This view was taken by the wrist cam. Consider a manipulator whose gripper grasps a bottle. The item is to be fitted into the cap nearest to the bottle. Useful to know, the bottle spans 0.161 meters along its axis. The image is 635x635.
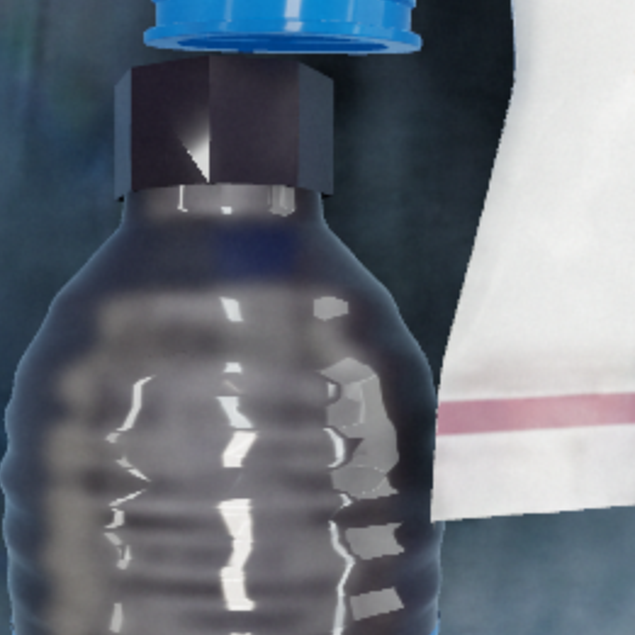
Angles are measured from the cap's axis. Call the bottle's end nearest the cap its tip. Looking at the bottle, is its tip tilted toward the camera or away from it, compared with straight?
away
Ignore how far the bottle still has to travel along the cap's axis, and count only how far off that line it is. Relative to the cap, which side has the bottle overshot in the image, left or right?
Left
